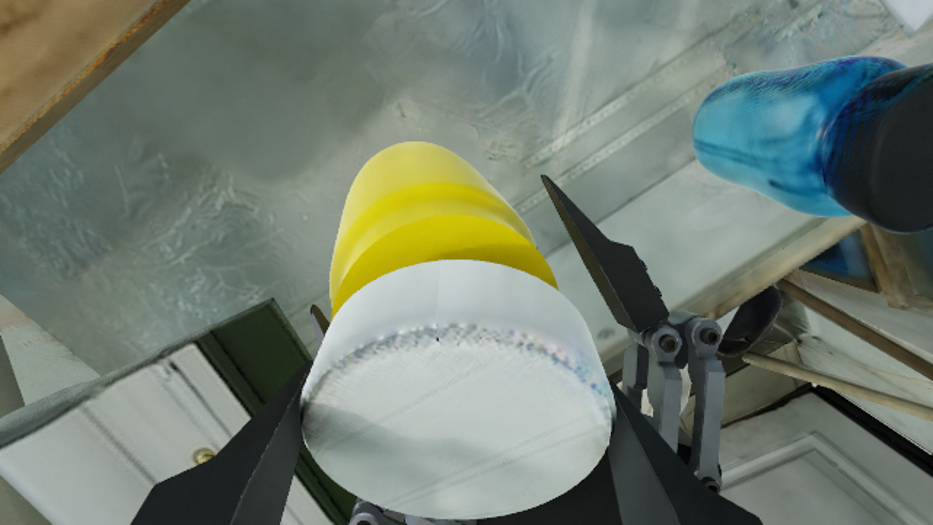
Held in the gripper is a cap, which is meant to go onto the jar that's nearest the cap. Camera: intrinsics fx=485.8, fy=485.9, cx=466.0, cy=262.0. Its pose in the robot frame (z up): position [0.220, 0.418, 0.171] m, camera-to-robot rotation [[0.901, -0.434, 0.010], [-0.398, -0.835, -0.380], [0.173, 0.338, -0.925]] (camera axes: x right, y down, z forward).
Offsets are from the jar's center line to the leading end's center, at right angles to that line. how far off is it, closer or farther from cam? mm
farther, 4 mm

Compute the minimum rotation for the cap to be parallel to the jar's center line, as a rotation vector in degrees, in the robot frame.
[-10, 15, 0]

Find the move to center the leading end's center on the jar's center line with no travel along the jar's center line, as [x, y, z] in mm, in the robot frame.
[1.7, 4.1, 0.0]

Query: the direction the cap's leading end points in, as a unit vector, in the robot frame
[0.25, 0.16, -0.95]

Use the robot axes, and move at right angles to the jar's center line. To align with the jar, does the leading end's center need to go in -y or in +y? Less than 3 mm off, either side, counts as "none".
+y

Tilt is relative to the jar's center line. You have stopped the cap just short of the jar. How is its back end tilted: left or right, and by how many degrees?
Left, 13°

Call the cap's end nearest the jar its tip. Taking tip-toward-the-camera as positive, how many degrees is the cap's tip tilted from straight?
12 degrees

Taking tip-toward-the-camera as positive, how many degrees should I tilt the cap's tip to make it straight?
-12 degrees
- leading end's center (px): (458, 370)
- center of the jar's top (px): (450, 327)
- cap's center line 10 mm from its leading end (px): (458, 408)
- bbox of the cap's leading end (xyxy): [323, 259, 593, 450]
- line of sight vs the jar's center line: 29 deg
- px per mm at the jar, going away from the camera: 3.8
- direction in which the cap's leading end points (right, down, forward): [0.00, -0.57, 0.82]
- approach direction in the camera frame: [-0.17, -0.34, 0.93]
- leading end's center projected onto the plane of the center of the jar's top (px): (451, 344)
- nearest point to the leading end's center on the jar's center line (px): (458, 352)
